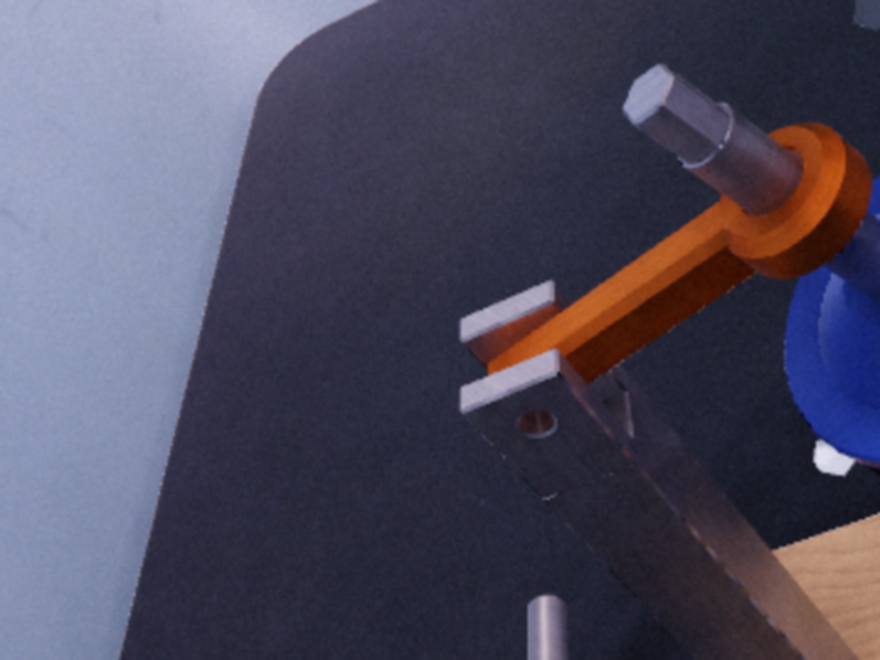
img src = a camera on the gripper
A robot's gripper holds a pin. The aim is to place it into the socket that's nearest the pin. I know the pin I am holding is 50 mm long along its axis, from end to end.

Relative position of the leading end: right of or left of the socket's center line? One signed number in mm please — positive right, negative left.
0.4

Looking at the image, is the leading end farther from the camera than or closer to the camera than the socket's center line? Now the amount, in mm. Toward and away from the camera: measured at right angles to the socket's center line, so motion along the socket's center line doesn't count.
0.6 mm closer

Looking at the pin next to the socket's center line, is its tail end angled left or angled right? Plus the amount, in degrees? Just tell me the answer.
1° left
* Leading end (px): (547, 602)
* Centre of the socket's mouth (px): (536, 423)
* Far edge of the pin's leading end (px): (547, 614)
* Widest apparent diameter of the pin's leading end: 38 px
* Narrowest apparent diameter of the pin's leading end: 23 px
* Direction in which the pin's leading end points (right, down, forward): [0.01, -0.56, 0.83]
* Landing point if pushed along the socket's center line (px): (538, 421)
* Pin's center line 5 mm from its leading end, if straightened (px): (548, 632)
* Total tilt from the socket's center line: 3°
